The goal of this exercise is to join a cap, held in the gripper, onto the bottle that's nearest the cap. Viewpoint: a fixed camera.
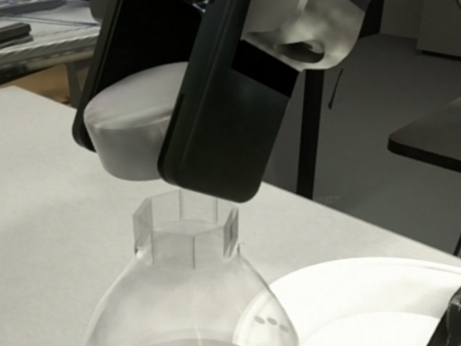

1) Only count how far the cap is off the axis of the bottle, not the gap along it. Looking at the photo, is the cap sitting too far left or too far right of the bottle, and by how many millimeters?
Too far left, 3.0 mm

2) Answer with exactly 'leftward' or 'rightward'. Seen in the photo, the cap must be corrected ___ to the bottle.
rightward

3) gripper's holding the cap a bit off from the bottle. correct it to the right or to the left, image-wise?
to the right

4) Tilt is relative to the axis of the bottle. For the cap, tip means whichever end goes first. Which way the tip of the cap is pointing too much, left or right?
It points too much to the right.

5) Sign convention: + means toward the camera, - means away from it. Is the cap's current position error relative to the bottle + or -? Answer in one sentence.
The error is +.

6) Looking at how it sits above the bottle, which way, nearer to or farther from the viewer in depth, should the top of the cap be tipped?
Away from the viewer

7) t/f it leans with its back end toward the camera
true
